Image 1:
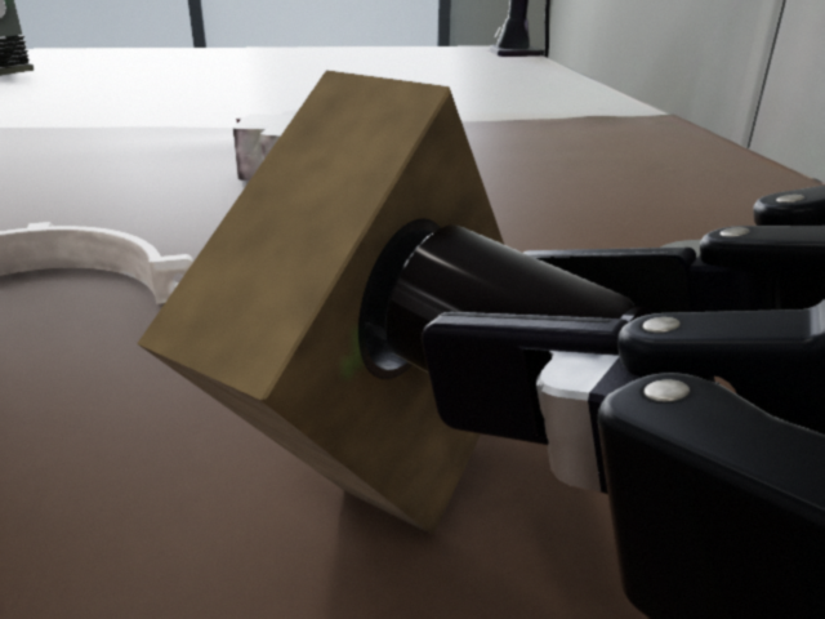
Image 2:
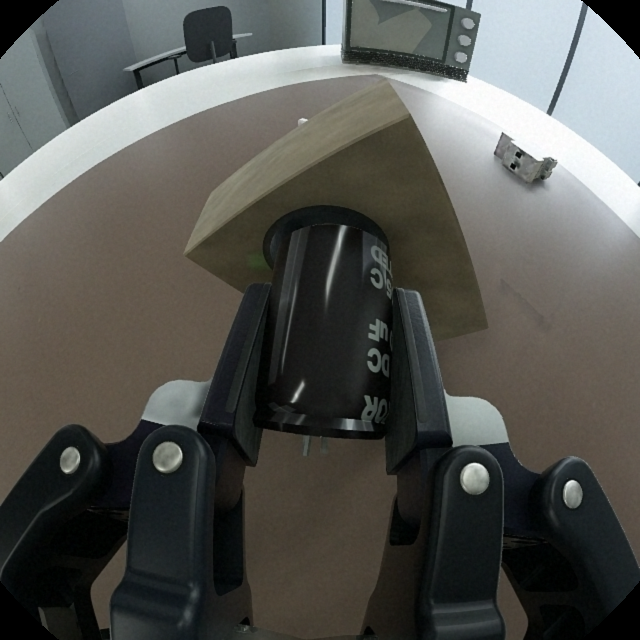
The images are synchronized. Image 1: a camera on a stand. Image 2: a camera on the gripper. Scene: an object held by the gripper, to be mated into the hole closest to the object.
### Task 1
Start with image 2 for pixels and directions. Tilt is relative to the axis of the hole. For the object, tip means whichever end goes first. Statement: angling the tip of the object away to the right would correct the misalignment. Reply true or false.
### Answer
false
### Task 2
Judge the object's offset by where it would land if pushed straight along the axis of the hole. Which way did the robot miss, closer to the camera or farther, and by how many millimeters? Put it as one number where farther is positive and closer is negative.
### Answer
-2.3 mm
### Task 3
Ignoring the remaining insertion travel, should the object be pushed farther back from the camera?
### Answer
Yes.
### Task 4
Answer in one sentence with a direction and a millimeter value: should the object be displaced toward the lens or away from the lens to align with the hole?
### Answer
It should be displaced 2.3 mm away from the lens.
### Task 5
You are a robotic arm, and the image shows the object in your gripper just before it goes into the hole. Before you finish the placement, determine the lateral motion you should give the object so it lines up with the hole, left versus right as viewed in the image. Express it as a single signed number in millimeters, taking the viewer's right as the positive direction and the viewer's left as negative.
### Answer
-2.3 mm
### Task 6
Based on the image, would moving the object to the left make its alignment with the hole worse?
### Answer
No
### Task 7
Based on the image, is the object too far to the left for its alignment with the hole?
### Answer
No
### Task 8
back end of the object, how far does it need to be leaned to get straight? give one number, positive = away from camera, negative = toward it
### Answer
-7°
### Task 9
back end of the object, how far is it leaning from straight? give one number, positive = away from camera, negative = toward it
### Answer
+7°
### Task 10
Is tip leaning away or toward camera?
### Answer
toward
